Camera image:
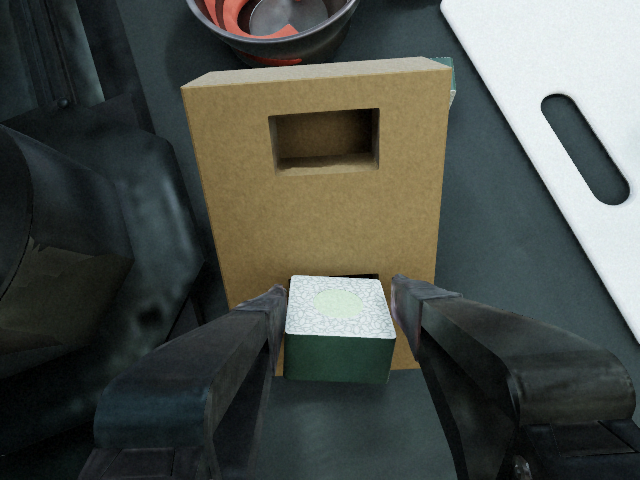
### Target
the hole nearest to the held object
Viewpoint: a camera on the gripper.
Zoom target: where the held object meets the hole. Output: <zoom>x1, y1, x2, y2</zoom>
<zoom>230, 210, 400, 380</zoom>
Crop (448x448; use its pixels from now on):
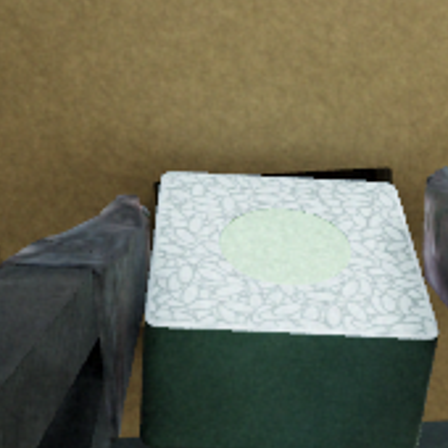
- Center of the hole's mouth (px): [275, 229]
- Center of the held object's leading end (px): [273, 231]
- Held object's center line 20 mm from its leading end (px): [278, 311]
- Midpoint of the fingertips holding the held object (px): [285, 207]
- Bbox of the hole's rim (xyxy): [153, 166, 391, 289]
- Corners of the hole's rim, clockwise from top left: [153, 180], [391, 166], [391, 276], [166, 289]
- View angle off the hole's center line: 37 degrees
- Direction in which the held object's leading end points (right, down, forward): [-0.01, -0.44, 0.90]
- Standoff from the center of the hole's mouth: 2.5 mm
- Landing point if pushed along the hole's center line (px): [272, 222]
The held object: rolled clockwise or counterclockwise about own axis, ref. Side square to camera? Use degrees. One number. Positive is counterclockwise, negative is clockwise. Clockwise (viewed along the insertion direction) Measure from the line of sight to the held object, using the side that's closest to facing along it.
-8
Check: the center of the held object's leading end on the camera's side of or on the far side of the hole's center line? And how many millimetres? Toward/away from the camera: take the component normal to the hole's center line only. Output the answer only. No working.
1.5 mm to the camera's side
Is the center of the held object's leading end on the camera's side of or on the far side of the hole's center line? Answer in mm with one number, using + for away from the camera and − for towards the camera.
-1.5
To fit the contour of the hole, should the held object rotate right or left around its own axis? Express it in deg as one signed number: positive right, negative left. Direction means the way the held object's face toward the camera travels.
-8
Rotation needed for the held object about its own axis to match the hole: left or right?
Left
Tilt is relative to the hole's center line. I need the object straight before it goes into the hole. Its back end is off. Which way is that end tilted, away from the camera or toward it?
Toward the camera.
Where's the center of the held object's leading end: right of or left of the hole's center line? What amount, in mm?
0.4 mm left
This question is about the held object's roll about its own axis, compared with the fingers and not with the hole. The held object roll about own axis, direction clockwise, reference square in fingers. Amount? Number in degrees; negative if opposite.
7
